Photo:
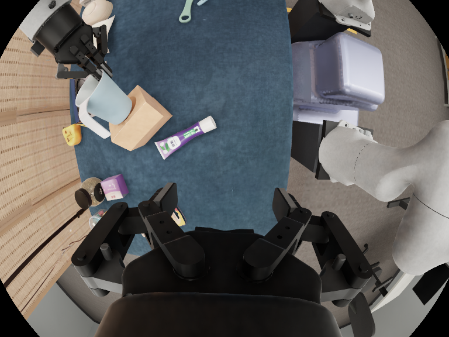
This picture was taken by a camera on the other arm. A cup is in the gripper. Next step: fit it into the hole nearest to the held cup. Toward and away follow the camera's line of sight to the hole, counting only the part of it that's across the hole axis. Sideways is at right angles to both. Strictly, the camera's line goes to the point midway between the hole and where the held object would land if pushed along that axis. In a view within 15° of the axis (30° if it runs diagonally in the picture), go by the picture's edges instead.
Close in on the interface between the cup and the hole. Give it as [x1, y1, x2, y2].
[50, 50, 150, 150]
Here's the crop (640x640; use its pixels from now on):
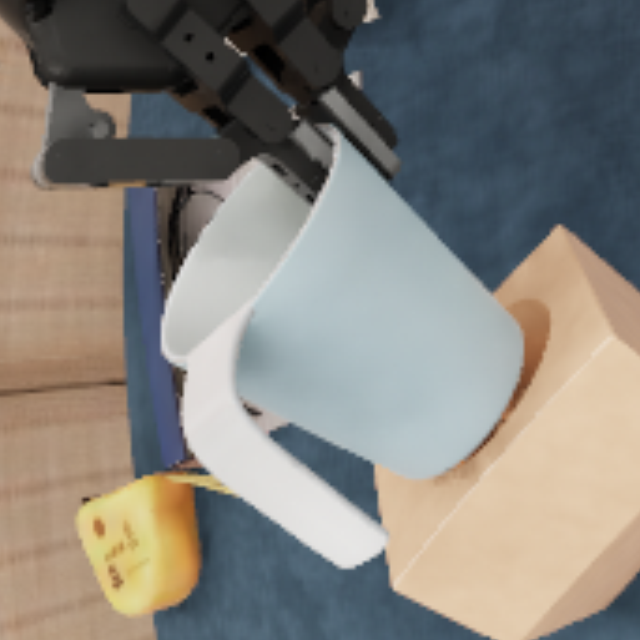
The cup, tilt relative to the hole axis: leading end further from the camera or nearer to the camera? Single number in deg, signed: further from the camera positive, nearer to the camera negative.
9
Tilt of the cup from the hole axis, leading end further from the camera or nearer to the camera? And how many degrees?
Further, 9°
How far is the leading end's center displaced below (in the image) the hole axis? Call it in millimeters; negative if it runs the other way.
8.4
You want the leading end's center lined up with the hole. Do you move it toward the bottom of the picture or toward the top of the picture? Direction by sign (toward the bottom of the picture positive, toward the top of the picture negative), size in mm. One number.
-8.4
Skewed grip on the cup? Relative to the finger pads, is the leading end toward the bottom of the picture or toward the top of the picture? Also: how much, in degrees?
Up, 4°
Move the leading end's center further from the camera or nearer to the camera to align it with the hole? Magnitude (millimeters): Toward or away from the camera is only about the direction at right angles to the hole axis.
Unclear from this view: probably between 2.0 mm nearer and 13.0 mm further. A closer look or another angle would help.
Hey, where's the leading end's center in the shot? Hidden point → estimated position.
(455, 395)
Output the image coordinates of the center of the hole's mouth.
(481, 383)
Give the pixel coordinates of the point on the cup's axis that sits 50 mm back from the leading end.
(357, 323)
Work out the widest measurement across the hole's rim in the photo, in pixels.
205 px
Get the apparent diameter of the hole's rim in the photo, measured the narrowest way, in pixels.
79 px
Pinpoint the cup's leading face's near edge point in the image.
(497, 426)
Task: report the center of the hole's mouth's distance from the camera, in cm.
41.1 cm
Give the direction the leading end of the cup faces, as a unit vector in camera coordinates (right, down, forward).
[0.21, 0.23, 0.95]
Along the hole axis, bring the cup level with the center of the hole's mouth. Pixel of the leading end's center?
(472, 407)
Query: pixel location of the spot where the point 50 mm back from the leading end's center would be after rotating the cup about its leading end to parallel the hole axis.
(346, 322)
